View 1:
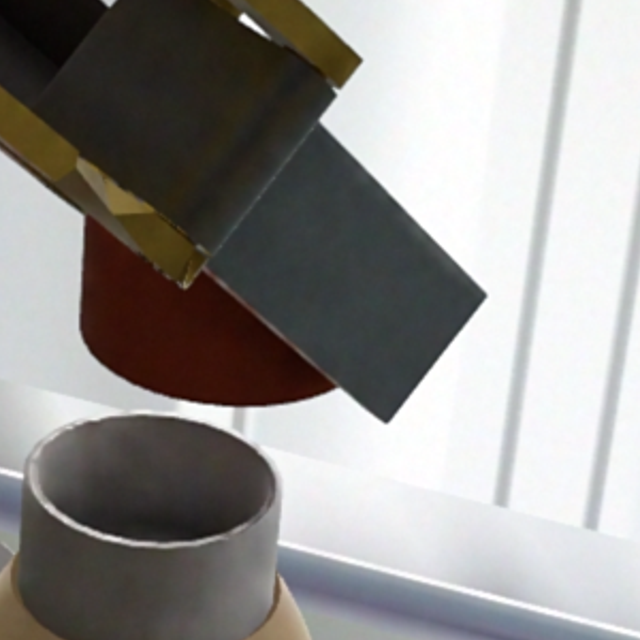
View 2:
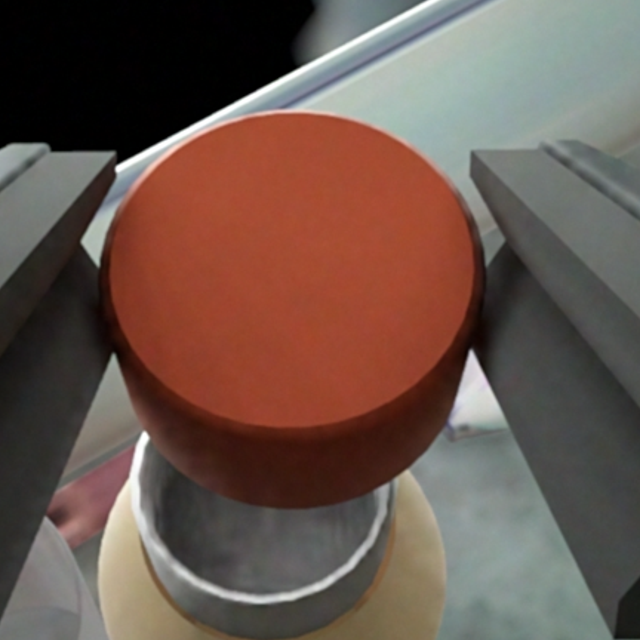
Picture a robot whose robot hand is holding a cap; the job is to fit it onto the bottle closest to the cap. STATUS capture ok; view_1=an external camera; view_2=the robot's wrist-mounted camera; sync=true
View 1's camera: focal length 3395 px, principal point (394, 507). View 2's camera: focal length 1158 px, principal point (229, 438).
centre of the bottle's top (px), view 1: (153, 477)
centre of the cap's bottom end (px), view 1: (227, 330)
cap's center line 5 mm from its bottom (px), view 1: (230, 297)
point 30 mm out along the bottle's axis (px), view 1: (168, 289)
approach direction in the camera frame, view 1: [-0.10, 0.83, 0.55]
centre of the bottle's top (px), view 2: (262, 478)
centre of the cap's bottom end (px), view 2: (292, 348)
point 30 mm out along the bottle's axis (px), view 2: (256, 383)
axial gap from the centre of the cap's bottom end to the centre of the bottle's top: 23.4 mm
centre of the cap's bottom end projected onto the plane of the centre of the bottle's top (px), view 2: (292, 426)
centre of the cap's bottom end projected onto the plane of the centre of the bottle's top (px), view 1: (214, 475)
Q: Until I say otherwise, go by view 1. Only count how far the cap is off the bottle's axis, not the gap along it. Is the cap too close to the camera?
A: No.
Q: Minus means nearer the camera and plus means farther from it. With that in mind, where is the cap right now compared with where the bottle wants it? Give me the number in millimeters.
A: +1.8 mm
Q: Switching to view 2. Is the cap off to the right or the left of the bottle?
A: It's off to the right.
